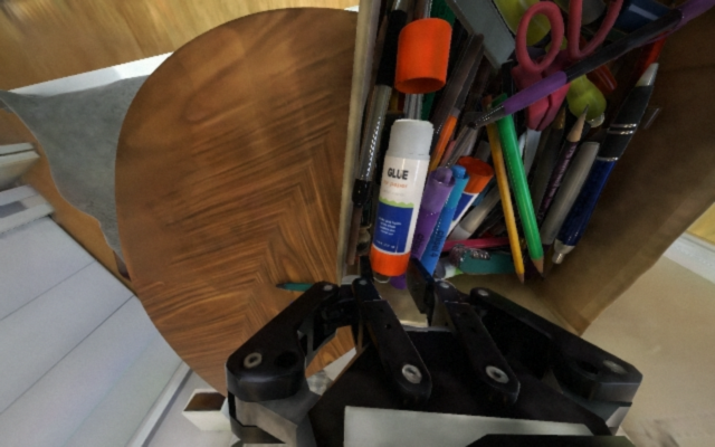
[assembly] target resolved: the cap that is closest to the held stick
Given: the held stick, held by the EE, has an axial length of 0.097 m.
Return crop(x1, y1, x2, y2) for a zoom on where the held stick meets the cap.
crop(260, 10, 540, 290)
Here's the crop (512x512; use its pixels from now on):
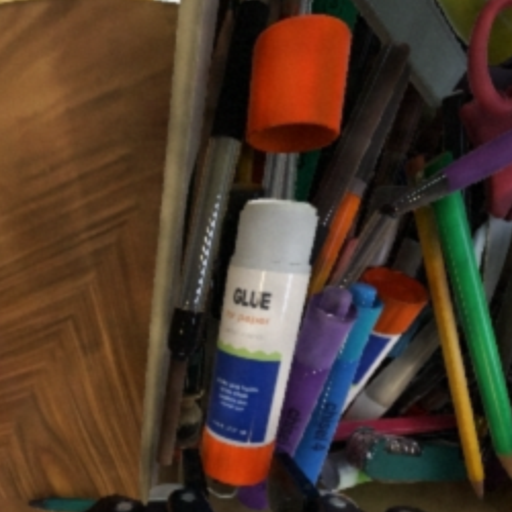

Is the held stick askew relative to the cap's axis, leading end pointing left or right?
Right

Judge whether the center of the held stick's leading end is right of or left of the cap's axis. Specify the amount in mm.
1.6 mm left

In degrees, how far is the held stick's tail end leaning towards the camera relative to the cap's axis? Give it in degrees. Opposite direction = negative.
-4

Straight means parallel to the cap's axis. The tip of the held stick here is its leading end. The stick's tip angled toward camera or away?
toward

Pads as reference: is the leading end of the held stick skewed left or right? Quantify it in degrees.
1° right

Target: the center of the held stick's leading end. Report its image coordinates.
(280, 203)

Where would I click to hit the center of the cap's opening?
(291, 139)

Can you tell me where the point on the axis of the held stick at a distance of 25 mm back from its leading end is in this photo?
(267, 285)

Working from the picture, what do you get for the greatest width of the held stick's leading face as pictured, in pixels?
72

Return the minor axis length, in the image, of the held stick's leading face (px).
10

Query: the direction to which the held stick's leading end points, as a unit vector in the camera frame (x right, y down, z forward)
[0.10, -0.94, -0.32]

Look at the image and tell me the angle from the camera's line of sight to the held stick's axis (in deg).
83

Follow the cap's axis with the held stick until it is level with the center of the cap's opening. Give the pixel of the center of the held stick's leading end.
(286, 136)
